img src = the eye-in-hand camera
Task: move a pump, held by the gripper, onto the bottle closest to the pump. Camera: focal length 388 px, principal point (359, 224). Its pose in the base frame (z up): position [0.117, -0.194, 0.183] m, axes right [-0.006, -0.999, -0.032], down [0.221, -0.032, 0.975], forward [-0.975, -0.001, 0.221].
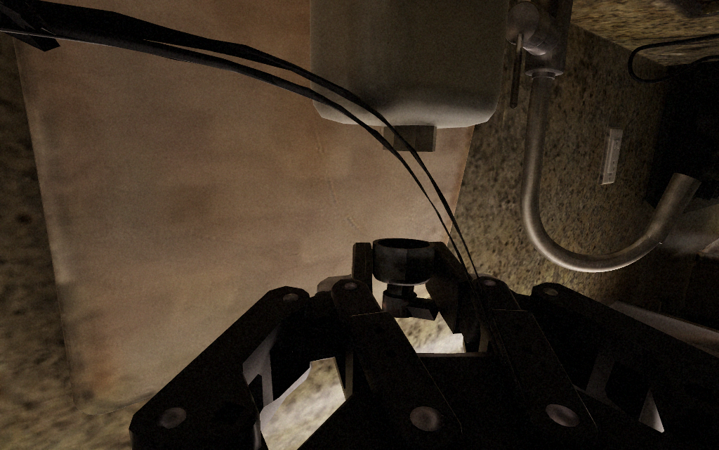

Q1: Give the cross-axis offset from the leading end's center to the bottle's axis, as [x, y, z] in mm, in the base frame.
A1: [4.7, 0.5, 0.0]
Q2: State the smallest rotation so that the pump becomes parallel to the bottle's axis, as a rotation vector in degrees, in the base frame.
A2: [1, -3, 0]
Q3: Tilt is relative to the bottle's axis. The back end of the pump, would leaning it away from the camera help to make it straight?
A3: Yes
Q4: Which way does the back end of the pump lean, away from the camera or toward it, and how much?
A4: Toward the camera, 3 degrees.
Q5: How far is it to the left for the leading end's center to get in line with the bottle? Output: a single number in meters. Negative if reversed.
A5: 0.000
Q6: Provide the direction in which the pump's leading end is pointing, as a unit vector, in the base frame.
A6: [-0.05, -0.02, -1.00]
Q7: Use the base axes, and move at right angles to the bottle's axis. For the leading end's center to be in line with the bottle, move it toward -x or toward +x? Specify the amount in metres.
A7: Can't tell exactly from this view: somewhere between 0.004 m -x and 0.009 m +x. A closer look or another angle would help.
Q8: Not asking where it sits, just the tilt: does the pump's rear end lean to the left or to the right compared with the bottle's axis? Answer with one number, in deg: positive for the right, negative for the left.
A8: -1
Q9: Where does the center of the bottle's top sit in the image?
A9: (409, 150)
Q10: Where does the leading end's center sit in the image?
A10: (403, 242)
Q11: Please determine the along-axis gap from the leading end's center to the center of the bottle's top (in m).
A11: 0.037 m
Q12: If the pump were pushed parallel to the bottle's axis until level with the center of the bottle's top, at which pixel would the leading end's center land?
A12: (409, 150)
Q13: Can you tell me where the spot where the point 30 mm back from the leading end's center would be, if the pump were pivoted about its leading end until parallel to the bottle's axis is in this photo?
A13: (399, 309)
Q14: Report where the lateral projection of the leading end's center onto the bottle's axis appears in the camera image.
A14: (403, 245)
